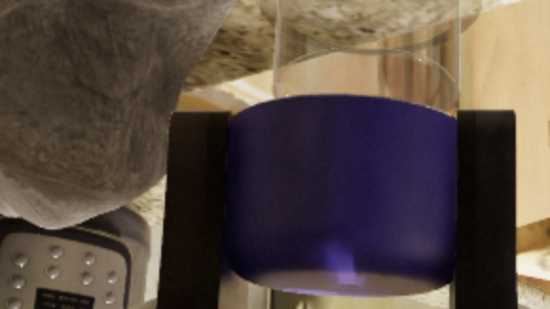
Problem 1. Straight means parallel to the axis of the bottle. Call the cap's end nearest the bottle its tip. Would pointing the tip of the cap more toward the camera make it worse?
Yes
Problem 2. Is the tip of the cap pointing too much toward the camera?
Yes
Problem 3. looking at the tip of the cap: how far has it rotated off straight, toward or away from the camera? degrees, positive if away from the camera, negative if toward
-4°
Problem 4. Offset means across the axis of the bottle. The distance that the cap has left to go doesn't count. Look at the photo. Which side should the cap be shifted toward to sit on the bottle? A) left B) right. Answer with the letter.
B
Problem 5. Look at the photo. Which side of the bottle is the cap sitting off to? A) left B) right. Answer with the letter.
A
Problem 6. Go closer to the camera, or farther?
Farther.
